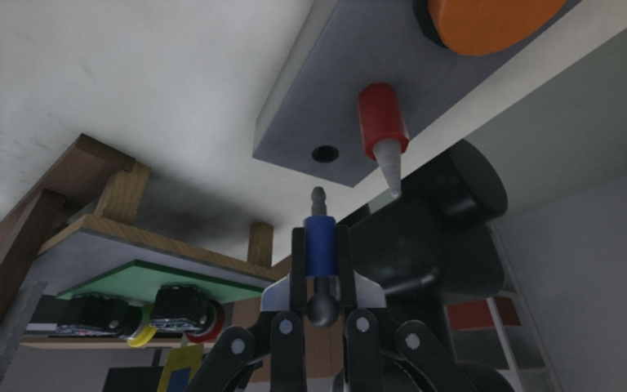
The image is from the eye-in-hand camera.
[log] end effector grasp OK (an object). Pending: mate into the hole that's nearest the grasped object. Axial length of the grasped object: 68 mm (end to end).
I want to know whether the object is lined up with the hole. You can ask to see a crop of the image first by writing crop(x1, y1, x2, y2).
crop(240, 120, 380, 260)
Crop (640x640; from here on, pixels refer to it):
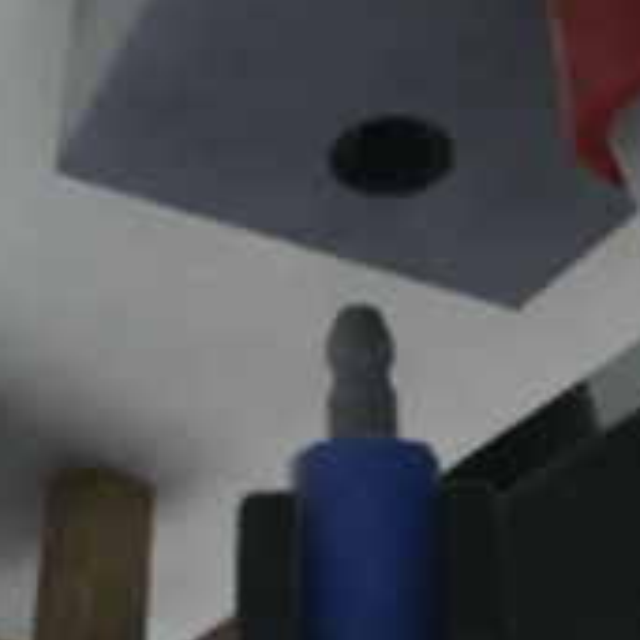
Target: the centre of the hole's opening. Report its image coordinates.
x=391, y=158
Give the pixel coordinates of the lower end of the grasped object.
x=358, y=311
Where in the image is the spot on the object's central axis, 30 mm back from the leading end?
x=368, y=565
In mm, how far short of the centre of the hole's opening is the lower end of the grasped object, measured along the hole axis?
18.0 mm
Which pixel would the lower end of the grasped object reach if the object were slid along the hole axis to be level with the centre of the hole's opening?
x=353, y=189
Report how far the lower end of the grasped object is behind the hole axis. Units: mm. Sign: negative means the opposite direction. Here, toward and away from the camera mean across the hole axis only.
+5.6
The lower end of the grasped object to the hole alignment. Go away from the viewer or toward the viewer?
toward
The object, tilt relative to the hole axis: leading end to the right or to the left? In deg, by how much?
0 deg
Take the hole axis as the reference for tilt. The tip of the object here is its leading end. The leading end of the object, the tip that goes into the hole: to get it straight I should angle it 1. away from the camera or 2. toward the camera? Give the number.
1
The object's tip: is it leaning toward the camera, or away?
toward
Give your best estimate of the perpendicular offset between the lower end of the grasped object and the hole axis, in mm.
7.4 mm
